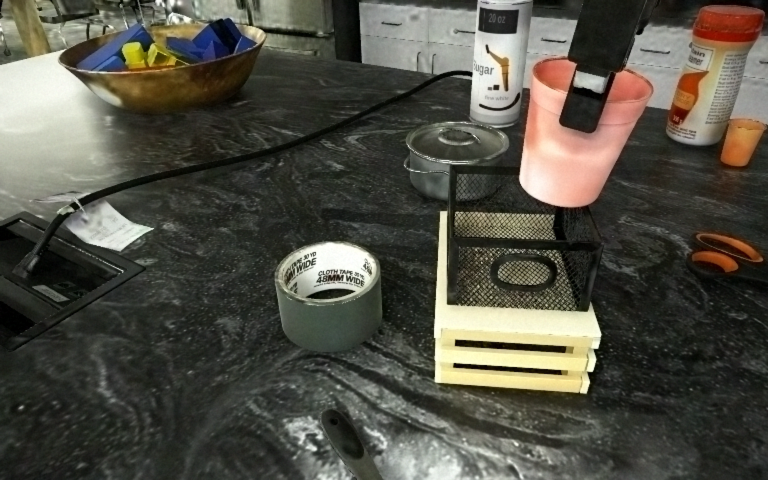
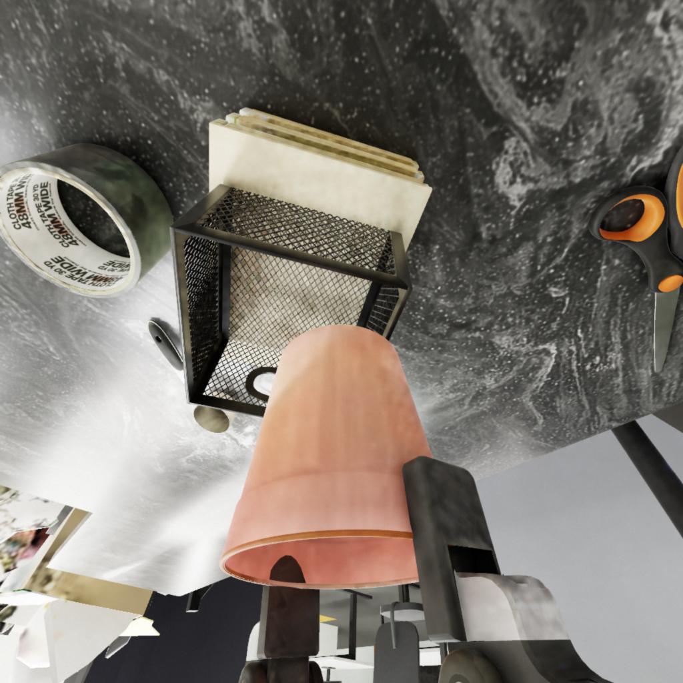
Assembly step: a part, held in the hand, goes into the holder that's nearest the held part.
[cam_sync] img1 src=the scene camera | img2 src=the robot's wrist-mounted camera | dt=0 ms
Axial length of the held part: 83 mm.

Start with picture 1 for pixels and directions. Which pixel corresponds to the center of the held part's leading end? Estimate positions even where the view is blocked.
[557, 187]
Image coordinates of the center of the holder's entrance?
[517, 198]
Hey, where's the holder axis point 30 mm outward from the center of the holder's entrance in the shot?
[522, 161]
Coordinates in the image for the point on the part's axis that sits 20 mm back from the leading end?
[564, 163]
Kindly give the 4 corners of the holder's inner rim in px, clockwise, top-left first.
[451, 165], [569, 168], [601, 241], [452, 236]
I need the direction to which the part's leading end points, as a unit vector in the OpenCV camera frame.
[-0.06, 0.79, 0.61]
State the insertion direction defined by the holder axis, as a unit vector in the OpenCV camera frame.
[0.02, 0.83, 0.55]
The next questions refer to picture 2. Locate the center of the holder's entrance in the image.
[279, 355]
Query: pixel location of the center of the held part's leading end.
[339, 364]
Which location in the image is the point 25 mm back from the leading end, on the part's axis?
[340, 409]
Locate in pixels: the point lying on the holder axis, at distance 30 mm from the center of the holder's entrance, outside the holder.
[266, 403]
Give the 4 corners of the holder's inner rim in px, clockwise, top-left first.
[174, 230], [408, 289], [343, 432], [189, 402]
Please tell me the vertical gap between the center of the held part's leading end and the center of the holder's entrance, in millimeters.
5.9
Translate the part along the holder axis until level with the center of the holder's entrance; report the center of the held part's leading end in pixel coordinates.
[340, 356]
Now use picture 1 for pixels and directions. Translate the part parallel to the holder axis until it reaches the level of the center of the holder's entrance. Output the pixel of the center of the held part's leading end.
[556, 194]
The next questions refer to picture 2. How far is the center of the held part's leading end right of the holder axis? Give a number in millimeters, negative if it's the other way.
29.7
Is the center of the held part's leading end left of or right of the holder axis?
Right
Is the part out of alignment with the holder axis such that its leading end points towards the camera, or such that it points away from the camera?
Towards
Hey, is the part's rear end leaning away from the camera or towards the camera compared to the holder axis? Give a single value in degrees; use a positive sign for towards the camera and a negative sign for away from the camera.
-4
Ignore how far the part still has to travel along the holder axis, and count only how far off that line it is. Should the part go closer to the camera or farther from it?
Farther
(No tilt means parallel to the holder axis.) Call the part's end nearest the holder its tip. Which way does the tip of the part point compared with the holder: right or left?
Left
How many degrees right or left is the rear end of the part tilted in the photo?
5° right.
